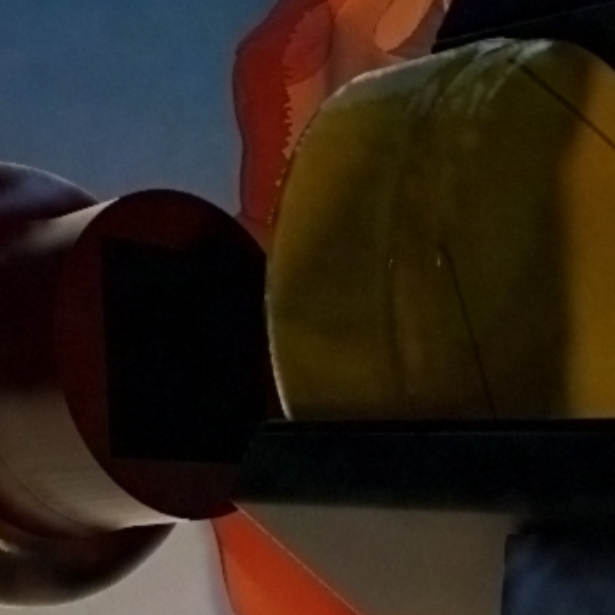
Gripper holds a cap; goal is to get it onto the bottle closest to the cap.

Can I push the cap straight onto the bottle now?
Not yet. Swing the cap's rear end 5° up in the image and 2° towards the camera, pivoting on its leading end. Then push it straight on.
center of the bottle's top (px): [190, 357]
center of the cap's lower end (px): [421, 313]
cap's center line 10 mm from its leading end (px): [518, 306]
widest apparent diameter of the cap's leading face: 477 px
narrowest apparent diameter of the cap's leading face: 277 px
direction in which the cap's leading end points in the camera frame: [-0.78, -0.10, 0.62]
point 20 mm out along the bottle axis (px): [333, 328]
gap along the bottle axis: 0.0301 m
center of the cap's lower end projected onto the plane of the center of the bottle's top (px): [194, 359]
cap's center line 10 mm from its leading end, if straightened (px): [514, 295]
